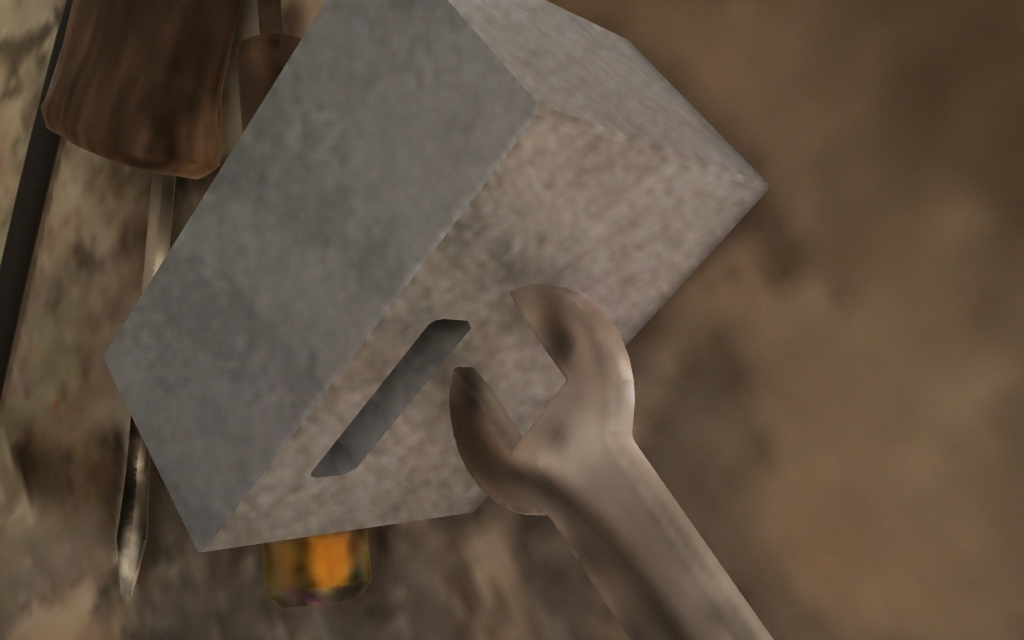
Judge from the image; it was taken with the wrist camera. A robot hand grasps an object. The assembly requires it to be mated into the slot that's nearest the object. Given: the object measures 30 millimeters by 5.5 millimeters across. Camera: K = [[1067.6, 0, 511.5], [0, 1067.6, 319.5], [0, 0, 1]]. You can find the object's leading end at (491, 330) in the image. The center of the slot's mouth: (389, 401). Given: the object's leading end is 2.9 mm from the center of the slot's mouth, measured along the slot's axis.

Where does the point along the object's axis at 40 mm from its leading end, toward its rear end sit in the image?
(657, 566)
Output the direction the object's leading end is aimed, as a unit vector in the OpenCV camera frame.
[-0.50, -0.69, 0.52]
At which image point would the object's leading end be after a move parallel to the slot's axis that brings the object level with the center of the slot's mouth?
(480, 315)
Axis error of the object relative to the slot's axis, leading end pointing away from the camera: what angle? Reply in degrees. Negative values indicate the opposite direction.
4
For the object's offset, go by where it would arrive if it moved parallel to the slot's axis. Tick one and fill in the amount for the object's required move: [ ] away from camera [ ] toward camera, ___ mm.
Away from camera, 6 mm
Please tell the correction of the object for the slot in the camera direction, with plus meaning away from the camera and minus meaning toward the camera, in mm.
+6 mm
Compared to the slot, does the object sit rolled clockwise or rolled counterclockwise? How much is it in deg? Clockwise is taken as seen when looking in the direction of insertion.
Counterclockwise, 4 degrees
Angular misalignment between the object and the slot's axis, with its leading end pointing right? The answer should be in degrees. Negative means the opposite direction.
1
